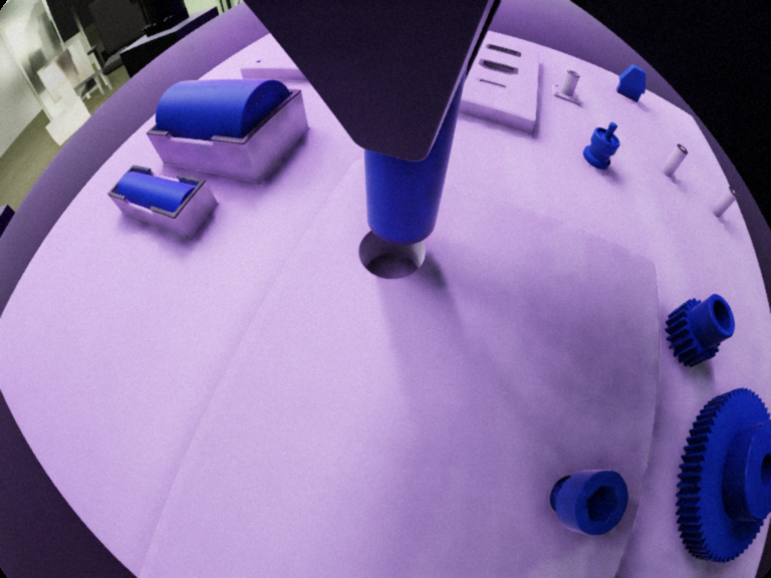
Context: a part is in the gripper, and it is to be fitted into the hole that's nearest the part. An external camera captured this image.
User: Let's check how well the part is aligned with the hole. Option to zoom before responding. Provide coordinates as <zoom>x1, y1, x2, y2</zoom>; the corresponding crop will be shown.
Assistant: <zoom>330, 150, 490, 310</zoom>
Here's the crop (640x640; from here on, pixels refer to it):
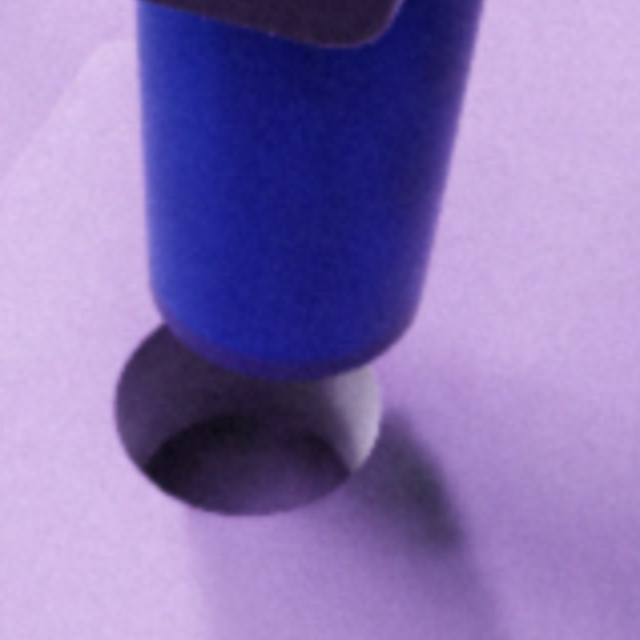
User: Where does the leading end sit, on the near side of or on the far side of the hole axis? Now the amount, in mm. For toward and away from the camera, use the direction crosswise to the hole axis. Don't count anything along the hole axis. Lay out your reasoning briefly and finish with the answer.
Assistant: Leading end at (285, 275), hole at (247, 401)
Gap along the axis ≈ 10.2 mm
Pushed straight in, it lands at (281, 376)
Its miss has a component of 25.7 px to the far side
Scale that way ≈ 12.59 px/mm
Offset = 25.7 / 12.59 = 2.0 mm
Answer: 2.0 mm to the far side
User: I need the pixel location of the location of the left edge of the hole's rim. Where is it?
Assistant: (115, 398)
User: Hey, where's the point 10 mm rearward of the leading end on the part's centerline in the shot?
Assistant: (295, 154)
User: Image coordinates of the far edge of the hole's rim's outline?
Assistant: (251, 299)
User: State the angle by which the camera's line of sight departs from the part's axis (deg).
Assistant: 40
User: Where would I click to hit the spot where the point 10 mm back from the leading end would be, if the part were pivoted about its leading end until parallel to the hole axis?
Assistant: (291, 153)
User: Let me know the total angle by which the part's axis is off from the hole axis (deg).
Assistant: 1
